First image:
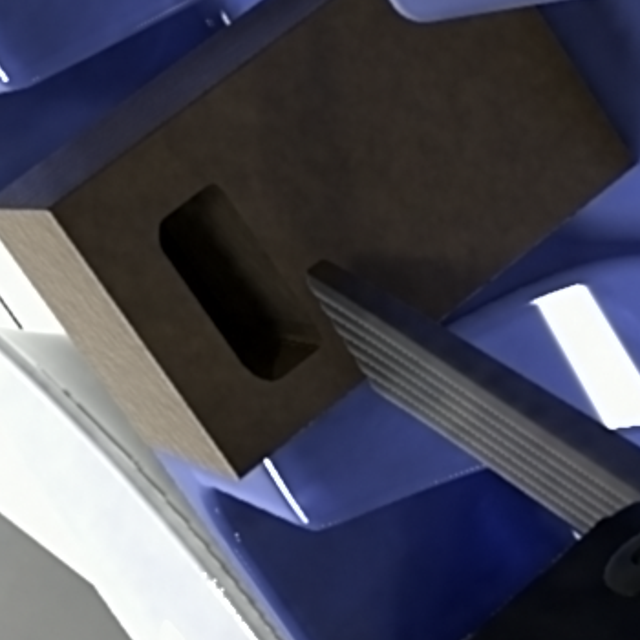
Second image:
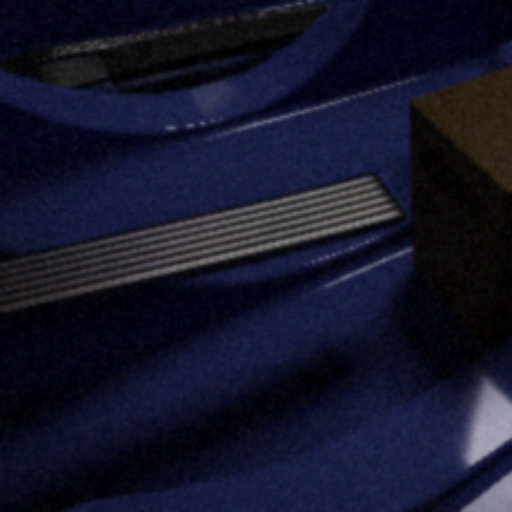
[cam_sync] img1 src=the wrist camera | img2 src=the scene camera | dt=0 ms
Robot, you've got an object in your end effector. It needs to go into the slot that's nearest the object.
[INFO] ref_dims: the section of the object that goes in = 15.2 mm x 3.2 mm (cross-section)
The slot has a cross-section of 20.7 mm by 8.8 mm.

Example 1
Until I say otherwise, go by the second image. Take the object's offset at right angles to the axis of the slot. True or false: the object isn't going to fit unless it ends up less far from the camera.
True
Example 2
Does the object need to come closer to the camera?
Yes.
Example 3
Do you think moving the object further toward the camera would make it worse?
No
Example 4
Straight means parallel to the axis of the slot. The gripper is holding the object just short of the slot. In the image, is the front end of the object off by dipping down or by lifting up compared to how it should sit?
down
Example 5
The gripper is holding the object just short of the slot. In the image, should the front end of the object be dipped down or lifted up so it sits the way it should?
up
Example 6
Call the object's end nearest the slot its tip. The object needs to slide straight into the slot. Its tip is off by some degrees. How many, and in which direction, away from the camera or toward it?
2 degrees, away from the camera.
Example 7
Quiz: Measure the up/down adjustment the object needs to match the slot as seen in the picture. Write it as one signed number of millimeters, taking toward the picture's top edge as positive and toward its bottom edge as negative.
-2.7 mm
